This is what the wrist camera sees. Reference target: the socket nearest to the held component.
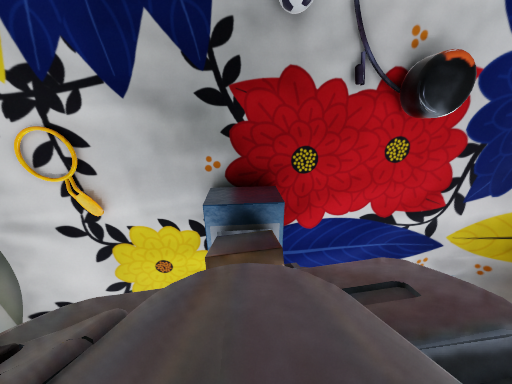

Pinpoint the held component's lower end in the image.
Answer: [247, 260]
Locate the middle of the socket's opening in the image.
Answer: [246, 253]
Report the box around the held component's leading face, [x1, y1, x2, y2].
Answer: [216, 229, 277, 291]
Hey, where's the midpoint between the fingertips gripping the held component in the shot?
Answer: [248, 277]
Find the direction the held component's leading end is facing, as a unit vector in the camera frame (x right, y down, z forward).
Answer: [-0.05, -0.03, 1.00]
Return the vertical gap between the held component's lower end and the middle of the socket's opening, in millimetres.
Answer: 10.6 mm
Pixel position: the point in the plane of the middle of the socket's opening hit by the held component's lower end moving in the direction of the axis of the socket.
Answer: [247, 253]
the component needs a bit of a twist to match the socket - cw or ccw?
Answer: cw
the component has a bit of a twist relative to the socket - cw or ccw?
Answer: ccw
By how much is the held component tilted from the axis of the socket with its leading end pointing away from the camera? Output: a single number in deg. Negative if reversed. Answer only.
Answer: 18
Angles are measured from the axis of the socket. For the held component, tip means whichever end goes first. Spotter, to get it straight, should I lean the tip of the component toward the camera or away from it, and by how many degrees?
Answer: Toward the camera, 18°
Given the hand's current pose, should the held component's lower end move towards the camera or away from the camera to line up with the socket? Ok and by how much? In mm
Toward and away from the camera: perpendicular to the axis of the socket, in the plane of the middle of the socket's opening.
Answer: Towards, 0.3 mm
